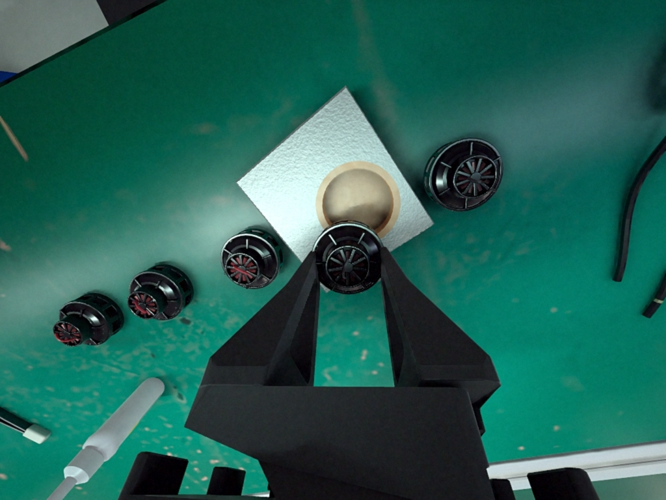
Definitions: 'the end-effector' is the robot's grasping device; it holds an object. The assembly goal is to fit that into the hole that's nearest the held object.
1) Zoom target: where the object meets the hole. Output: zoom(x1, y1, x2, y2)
zoom(200, 90, 480, 370)
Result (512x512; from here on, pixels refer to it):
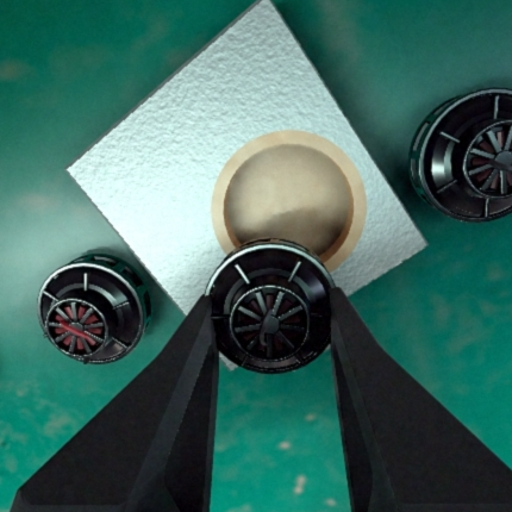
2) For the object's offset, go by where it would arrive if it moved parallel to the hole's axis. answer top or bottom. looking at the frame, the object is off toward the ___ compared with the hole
bottom
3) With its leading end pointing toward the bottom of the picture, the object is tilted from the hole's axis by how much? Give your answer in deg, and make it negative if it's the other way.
4.2
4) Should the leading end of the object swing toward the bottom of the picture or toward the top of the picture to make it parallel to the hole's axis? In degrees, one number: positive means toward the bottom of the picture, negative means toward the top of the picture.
-4.2
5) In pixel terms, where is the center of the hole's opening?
(287, 211)
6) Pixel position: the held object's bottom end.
(271, 298)
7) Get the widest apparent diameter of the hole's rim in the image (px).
132
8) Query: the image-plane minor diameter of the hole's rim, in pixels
129
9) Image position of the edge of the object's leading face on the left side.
(210, 296)
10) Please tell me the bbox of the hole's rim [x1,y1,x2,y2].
[223, 143, 354, 274]
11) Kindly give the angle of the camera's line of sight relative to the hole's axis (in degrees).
9.3
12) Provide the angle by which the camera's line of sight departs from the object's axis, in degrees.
15.4
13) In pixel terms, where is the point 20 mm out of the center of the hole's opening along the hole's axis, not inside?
(289, 224)
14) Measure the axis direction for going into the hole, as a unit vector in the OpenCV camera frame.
[0.07, -0.33, 0.94]
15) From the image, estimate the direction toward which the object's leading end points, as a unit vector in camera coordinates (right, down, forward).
[0.07, -0.25, 0.96]
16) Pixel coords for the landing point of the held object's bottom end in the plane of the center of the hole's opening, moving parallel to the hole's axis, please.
(271, 294)
